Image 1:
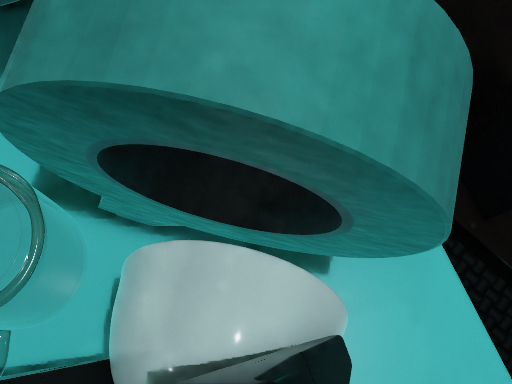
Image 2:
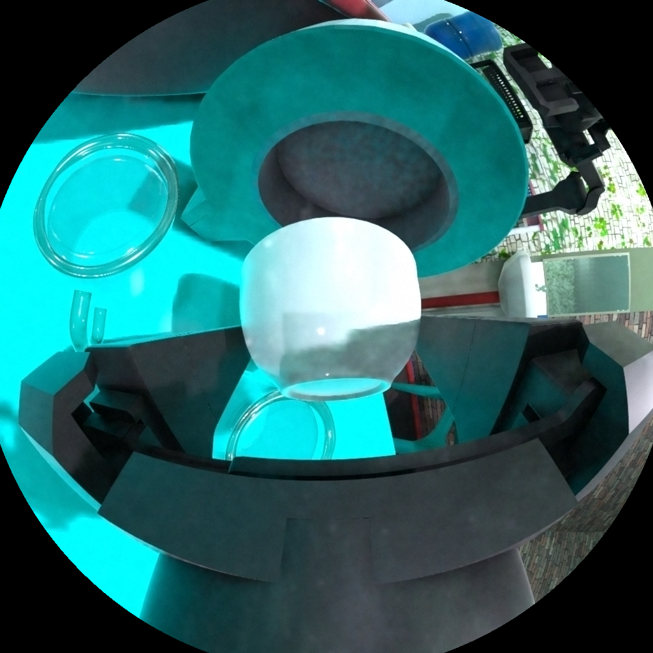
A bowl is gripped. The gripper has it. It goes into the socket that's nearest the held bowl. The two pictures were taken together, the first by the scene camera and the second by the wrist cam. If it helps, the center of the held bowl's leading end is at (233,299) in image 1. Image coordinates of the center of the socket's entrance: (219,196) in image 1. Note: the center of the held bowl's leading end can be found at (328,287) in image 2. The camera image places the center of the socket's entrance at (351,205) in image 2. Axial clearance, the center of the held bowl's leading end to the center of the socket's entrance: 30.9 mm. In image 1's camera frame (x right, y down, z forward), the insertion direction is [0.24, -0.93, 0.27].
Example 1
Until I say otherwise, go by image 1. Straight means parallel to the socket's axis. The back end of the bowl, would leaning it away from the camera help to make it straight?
Yes
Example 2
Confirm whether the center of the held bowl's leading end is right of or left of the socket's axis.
right
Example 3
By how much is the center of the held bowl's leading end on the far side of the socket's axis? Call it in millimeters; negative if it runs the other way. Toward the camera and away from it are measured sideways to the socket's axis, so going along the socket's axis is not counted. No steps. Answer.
+20.2
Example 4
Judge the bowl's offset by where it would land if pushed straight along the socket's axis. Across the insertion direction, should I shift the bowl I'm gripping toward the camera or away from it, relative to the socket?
I should shift it toward the camera.
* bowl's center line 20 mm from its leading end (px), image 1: (220,353)
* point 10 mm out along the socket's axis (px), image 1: (211,224)
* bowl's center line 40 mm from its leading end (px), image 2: (334,369)
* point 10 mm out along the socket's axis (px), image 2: (348,222)
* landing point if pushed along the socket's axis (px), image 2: (339,234)
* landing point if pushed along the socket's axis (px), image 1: (253,219)
